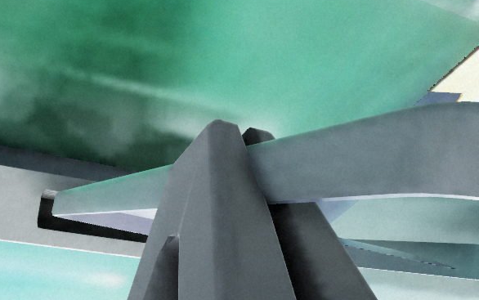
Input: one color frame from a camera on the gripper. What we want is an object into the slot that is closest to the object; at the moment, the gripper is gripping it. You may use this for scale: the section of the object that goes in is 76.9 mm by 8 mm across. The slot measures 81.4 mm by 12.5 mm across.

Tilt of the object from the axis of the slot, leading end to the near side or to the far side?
far side
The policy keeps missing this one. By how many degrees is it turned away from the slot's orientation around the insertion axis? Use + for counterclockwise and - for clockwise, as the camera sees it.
-3°
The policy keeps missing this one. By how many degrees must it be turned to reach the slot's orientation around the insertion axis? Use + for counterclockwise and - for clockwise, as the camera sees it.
3°
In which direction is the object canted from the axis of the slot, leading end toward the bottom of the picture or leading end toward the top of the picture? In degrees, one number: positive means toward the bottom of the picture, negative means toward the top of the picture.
-1
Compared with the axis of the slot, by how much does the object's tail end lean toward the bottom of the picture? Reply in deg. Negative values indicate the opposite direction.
1
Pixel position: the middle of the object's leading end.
(160, 226)
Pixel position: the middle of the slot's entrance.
(155, 225)
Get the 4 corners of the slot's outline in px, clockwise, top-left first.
(42, 188), (257, 223), (254, 258), (35, 228)
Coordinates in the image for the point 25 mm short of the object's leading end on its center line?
(188, 228)
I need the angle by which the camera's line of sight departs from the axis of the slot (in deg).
24
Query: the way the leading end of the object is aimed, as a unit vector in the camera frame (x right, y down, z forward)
[-0.35, 0.14, 0.93]
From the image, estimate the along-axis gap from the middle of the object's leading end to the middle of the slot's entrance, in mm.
4.0
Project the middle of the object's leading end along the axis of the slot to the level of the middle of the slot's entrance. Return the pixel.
(155, 226)
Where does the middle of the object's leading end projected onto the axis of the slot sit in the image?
(160, 225)
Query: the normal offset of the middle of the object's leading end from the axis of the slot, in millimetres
0.2
